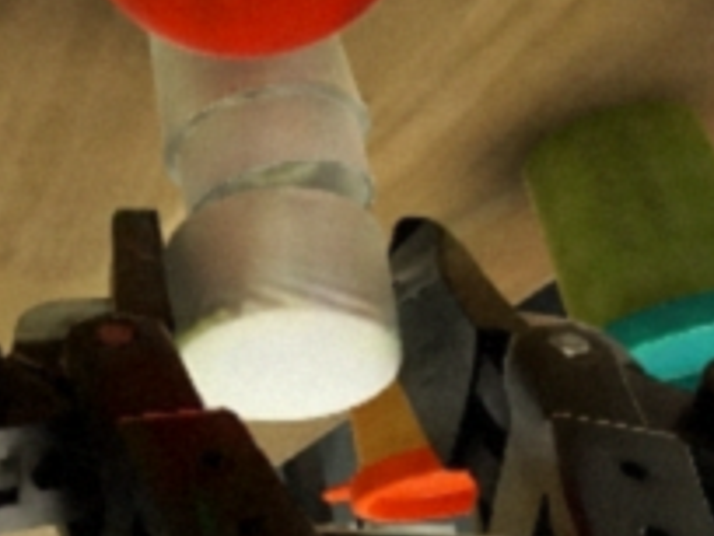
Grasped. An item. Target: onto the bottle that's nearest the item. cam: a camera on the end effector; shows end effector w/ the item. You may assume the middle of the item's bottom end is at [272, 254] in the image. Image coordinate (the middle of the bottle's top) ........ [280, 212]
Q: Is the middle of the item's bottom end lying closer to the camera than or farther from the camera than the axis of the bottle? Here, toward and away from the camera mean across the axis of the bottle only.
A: closer
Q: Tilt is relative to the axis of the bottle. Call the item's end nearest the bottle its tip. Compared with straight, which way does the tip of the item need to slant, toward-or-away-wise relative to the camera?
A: Toward the camera
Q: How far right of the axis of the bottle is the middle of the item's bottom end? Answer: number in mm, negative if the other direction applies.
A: -2.5
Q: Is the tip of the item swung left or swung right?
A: It's swung right.
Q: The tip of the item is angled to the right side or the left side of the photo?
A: It is angled to the right side.
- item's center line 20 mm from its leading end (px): [286, 372]
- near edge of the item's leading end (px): [259, 187]
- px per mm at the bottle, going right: 6.5
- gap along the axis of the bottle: 8.5 mm
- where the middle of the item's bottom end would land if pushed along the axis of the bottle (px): [262, 206]
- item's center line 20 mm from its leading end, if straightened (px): [299, 380]
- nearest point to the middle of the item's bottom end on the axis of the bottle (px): [291, 260]
